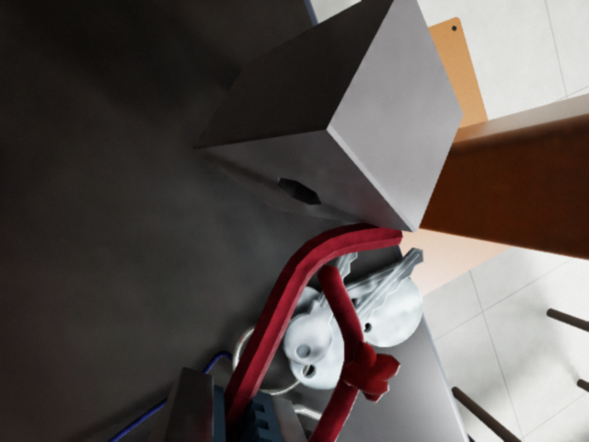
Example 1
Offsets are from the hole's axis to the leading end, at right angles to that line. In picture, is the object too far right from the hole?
Yes

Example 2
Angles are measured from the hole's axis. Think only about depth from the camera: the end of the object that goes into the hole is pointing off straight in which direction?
Toward the camera

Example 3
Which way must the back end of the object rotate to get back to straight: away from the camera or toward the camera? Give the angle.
Toward the camera, 5°
